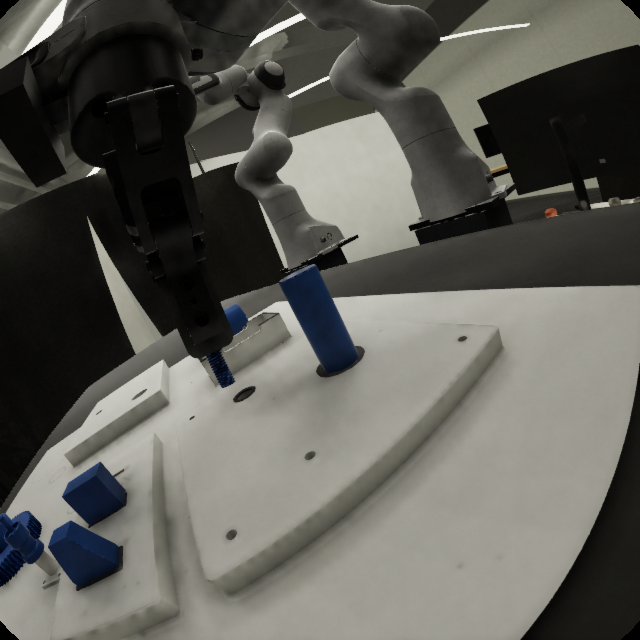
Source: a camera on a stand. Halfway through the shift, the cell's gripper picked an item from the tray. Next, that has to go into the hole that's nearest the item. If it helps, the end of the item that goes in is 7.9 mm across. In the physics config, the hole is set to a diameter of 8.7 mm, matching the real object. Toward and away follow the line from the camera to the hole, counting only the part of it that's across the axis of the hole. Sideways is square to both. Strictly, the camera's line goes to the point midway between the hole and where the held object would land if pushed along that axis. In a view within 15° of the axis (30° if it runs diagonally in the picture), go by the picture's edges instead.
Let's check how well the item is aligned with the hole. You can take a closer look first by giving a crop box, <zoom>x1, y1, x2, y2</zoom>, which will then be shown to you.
<zoom>180, 350, 280, 450</zoom>
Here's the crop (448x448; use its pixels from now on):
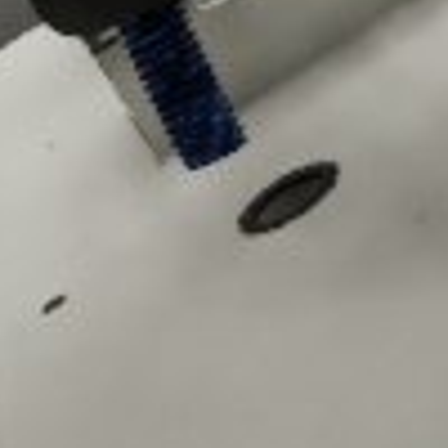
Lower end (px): (216, 154)
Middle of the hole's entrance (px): (288, 197)
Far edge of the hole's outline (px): (280, 185)
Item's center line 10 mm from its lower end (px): (174, 71)
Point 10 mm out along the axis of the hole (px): (239, 120)
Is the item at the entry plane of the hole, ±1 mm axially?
No
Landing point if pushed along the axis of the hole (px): (250, 205)
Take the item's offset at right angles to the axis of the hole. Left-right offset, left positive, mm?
4.0 mm
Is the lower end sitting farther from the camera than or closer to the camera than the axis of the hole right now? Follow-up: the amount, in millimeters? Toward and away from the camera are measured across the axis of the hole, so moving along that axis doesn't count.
4.2 mm farther
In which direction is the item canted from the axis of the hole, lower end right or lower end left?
Left
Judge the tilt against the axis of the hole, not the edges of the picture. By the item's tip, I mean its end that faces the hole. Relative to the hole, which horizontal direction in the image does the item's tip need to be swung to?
Right
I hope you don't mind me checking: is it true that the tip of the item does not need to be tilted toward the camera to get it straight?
Yes
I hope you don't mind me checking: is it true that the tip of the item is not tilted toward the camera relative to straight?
No
